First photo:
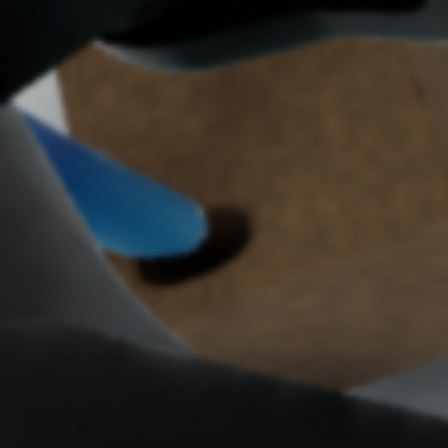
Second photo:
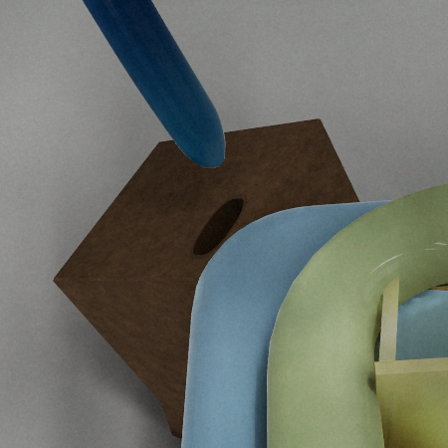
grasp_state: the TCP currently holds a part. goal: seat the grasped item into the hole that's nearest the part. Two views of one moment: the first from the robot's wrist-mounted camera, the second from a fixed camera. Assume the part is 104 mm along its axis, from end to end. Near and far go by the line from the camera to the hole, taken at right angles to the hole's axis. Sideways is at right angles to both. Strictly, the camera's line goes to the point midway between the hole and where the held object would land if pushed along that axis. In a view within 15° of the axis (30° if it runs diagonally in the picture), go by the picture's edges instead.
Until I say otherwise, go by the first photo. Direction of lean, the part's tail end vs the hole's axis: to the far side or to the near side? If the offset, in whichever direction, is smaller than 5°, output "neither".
neither

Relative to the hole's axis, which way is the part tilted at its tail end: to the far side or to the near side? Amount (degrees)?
0.5° to the far side

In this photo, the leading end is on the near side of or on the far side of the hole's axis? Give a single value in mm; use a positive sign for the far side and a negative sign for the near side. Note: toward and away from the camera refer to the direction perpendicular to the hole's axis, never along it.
-6

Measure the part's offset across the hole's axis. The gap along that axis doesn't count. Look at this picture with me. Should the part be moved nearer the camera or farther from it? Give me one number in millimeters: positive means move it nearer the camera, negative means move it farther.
-6 mm
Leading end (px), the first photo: x=187, y=243
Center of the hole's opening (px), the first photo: x=192, y=246
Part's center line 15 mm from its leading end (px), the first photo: x=113, y=207
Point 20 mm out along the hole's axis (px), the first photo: x=101, y=201
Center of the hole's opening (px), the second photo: x=218, y=226
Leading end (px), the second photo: x=218, y=162
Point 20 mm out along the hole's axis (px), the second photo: x=163, y=141
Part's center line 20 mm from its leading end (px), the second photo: x=160, y=67
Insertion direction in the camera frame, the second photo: [0.42, 0.62, 0.66]
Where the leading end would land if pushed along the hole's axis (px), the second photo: x=246, y=208
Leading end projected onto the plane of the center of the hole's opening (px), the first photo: x=235, y=267
